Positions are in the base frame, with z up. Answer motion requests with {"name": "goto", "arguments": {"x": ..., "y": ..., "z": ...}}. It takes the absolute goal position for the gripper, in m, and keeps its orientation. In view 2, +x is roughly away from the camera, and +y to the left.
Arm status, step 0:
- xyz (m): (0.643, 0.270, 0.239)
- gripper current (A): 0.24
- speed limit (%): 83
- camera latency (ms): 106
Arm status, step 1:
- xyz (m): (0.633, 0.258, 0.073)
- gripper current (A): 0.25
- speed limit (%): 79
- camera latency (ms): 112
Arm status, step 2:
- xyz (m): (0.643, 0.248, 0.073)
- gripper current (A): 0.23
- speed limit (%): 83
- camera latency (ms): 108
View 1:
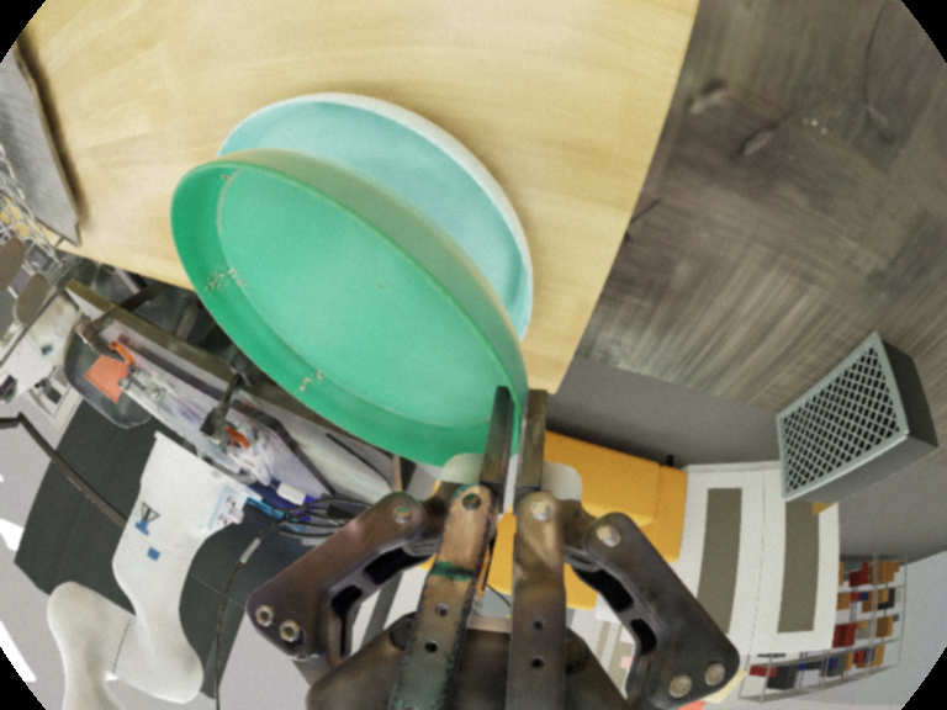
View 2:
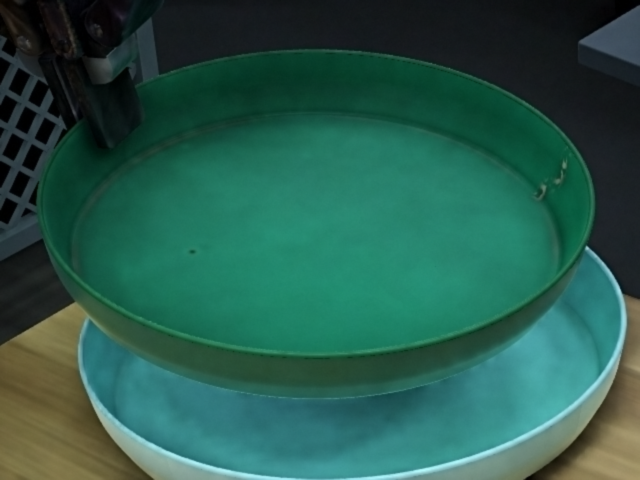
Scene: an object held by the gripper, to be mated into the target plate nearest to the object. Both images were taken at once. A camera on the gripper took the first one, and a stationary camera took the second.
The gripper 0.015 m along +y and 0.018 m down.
{"name": "goto", "arguments": {"x": 0.643, "y": 0.263, "z": 0.055}}
